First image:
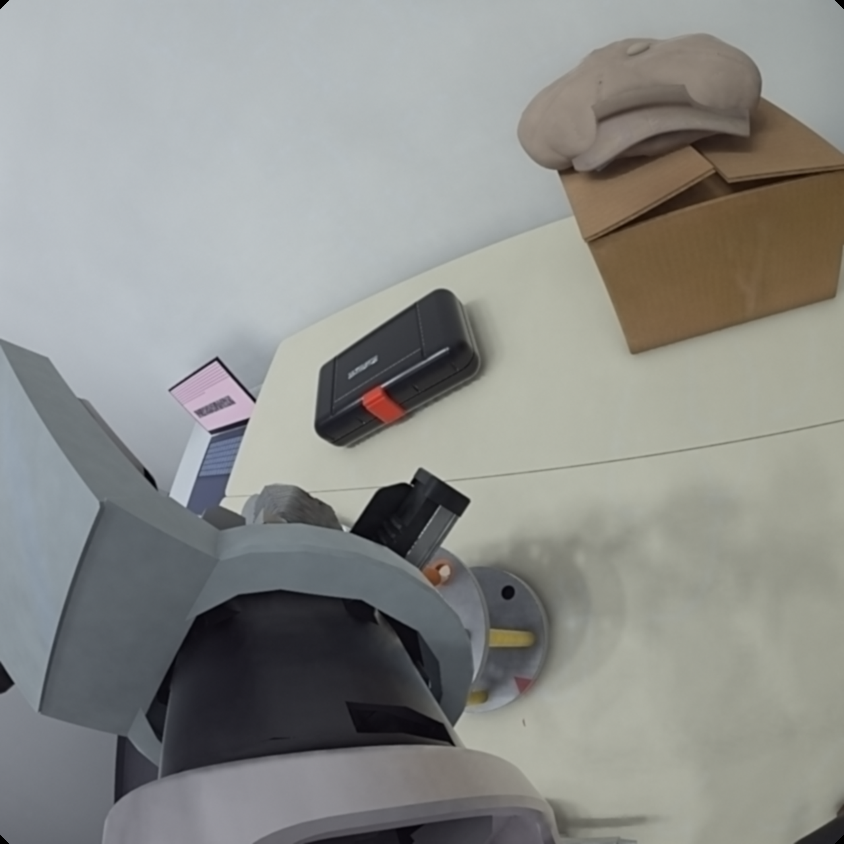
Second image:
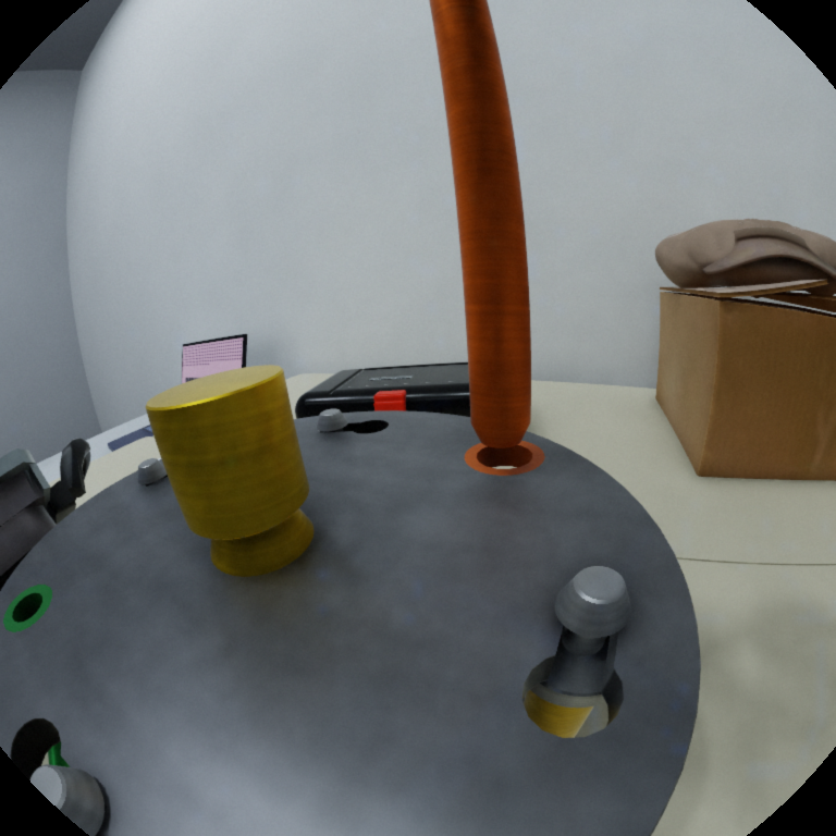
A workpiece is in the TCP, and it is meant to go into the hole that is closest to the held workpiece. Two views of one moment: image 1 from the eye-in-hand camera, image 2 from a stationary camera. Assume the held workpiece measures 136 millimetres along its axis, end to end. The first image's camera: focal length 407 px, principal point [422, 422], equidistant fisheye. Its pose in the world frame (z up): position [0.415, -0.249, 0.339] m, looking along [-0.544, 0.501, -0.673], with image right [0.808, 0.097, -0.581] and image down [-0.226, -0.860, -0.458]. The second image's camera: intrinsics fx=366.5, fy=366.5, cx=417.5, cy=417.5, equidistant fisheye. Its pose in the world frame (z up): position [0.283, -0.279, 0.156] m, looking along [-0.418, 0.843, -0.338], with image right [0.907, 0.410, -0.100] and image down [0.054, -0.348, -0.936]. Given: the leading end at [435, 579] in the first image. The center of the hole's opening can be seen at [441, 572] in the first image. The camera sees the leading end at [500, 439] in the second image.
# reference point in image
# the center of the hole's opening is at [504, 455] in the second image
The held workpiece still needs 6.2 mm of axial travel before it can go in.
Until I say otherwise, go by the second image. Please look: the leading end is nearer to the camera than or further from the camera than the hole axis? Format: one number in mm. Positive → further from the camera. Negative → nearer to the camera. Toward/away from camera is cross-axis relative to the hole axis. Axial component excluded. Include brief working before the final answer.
The second image: leading end at [500, 439], hole at [504, 455]
The first image: leading end at [435, 579], hole at [441, 572]
Let g be the gap along the axis, d the offset away from the second image's camera, and s the offset to the right in the second image
s ≈ -0.8 mm
In the second image it looks 3.3 mm out along the axis: 0.9 g + 0.44 d = 3.3
In the first image it looks 4.9 mm across the axis (down is positive): -0.88 d - 0.48 s = 4.9
Solving: g = 6.2 mm, d = -5.1 mm
Answer: -5.1
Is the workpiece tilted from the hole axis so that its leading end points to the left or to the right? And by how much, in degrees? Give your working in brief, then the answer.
Leading end at [500, 439]
50 mm back along its center line: [486, 181]
If it were straight, that would be at [483, 182]
The difference has a component of 3.7 px to the right
At about 5.5 px/mm, that's 3.7 / 5.5 = 0.7 mm
Its tail end leans asin(0.7 / 50) = 1° that way, so its leading end points to the left
Answer: 1° left
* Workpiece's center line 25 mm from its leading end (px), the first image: [412, 571]
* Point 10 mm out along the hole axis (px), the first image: [432, 570]
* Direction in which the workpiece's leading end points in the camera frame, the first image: [0.57, 0.46, 0.68]
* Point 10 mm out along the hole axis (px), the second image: [503, 413]
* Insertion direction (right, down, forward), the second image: [0.10, 0.94, 0.34]
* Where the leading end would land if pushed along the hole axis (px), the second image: [501, 466]
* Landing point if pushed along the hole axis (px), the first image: [441, 580]
